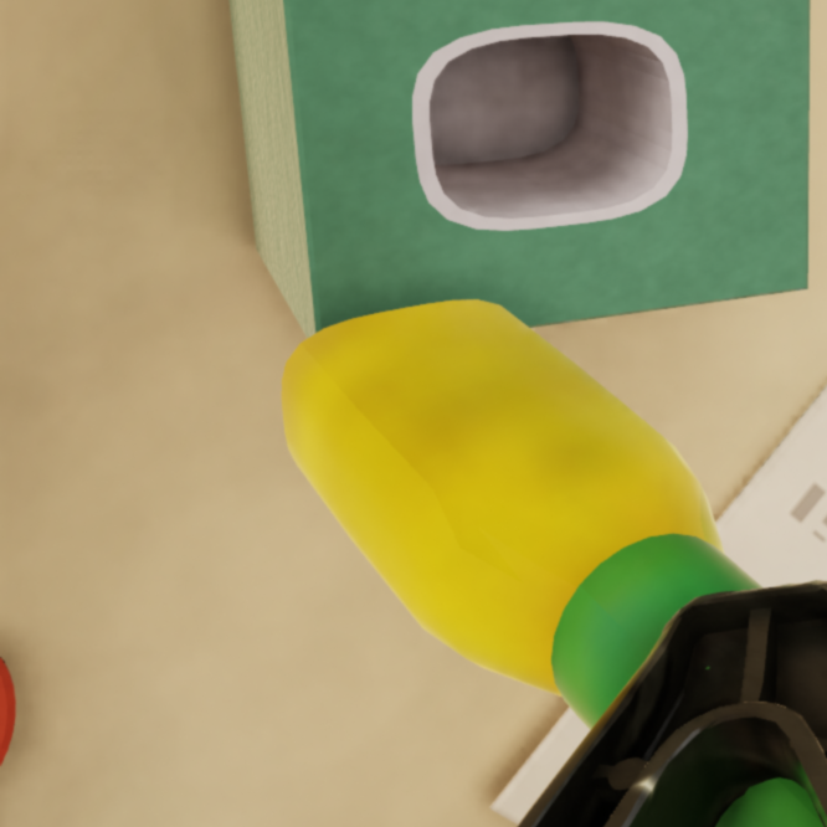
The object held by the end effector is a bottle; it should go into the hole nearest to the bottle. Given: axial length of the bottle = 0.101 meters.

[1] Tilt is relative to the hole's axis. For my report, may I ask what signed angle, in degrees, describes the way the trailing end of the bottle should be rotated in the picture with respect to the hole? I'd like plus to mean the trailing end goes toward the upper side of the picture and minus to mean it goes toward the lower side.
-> +6°
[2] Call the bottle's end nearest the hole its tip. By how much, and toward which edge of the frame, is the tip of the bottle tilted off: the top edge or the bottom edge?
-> 6° toward the top edge
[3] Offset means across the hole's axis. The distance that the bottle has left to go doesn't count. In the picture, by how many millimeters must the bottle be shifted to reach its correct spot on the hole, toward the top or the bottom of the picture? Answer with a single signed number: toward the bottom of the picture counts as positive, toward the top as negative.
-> -24.8 mm
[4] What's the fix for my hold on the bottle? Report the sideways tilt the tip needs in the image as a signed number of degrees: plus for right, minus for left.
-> 9°
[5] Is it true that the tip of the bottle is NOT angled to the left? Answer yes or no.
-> no
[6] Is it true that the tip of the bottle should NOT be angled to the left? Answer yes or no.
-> yes
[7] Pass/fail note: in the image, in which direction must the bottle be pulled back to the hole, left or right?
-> Right
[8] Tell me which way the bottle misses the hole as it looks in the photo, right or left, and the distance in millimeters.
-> Left, 24.7 millimeters
